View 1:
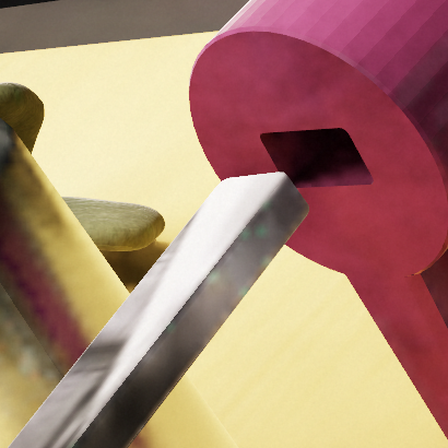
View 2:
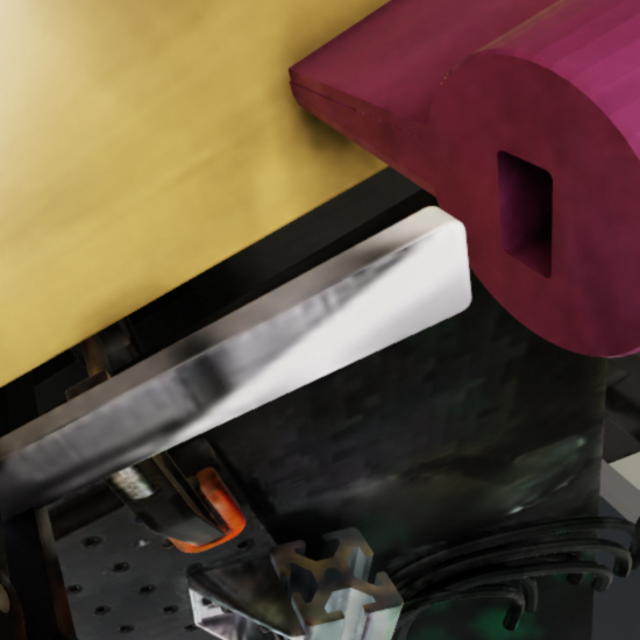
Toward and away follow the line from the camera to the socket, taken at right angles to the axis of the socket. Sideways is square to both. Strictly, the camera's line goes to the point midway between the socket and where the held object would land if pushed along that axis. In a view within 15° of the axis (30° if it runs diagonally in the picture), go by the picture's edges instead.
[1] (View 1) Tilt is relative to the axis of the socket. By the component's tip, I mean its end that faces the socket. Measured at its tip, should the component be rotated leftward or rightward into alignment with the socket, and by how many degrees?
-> Rightward, 4°
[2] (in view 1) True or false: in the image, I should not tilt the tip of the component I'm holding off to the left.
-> True
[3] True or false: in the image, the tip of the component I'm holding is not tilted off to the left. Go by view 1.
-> False
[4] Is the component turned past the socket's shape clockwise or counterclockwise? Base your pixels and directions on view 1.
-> counterclockwise
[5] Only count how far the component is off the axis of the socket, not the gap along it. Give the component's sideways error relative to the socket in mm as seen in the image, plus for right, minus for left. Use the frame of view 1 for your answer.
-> -2.1 mm
